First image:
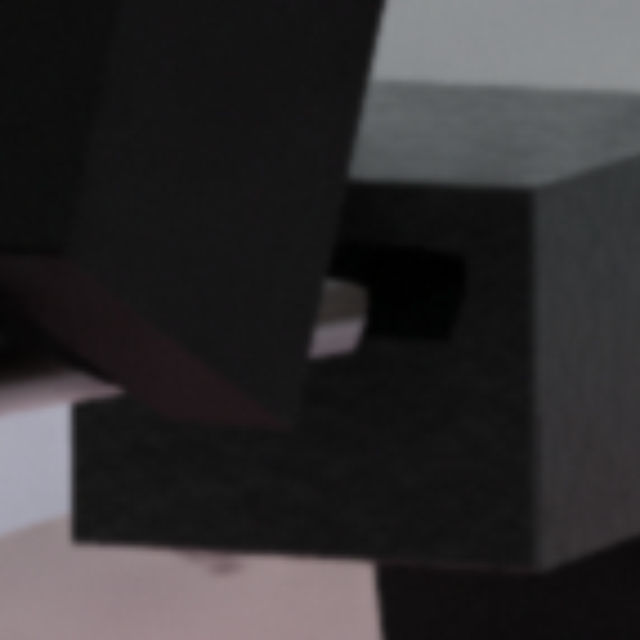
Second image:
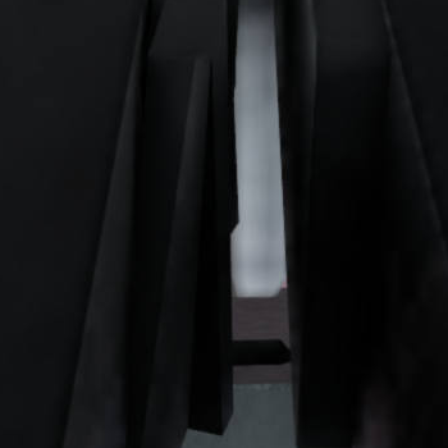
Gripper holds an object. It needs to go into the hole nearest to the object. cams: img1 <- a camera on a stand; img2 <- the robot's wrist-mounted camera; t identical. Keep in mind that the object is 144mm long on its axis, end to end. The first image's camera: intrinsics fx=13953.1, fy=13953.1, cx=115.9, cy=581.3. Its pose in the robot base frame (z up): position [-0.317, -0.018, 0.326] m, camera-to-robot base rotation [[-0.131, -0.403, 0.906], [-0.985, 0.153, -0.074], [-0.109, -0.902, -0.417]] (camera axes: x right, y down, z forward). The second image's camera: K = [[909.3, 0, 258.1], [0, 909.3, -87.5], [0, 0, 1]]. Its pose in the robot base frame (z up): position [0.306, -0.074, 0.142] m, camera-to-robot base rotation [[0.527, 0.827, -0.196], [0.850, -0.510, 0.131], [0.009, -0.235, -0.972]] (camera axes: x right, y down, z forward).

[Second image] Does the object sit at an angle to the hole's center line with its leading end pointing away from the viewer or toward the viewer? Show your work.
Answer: Leading end at (250, 288)
20 mm back along its center line: (251, 93)
If it were straight, that would be at (248, 90)
The difference has a component of 2.9 px toward the viewer
At about 2.57 px/mm, that's 2.9 / 2.57 = 1.1 mm
Its rear end leans asin(1.1 / 20) = 3° that way, so its leading end points away from the viewer
Answer: away

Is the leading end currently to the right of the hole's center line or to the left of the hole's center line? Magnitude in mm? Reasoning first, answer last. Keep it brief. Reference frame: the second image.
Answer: Leading end at (250, 288), hole at (244, 352)
Gap along the axis ≈ 6.4 mm
Pushed straight in, it lands at (251, 351)
Its miss has a component of 6.7 px to the right
Scale that way ≈ 10.03 px/mm
Offset = 6.7 / 10.03 = 0.7 mm
Answer: right, 0.7 mm

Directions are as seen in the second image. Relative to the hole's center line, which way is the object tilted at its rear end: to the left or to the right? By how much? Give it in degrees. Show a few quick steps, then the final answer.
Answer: Leading end at (250, 288)
20 mm back along its center line: (251, 93)
If it were straight, that would be at (248, 90)
The difference has a component of 3.0 px to the right
At about 10.24 px/mm, that's 3.0 / 10.24 = 0.3 mm
Its rear end leans asin(0.3 / 20) = 1° that way, so its leading end points to the left
Answer: right, 1°
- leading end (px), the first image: (318, 311)
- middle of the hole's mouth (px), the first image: (380, 291)
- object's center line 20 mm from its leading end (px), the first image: (149, 340)
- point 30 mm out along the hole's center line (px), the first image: (136, 370)
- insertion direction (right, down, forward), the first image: [0.41, -0.15, 0.90]
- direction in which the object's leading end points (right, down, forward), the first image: [0.42, -0.09, 0.90]
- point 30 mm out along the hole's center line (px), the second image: (241, 54)
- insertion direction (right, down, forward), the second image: [0.01, 1.00, 0.05]
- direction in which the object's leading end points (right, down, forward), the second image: [-0.01, 0.99, 0.11]
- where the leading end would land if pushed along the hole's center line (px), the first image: (368, 294)

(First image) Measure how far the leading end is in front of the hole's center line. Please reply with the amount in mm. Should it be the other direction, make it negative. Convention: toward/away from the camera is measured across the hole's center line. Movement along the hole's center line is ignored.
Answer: -0.7
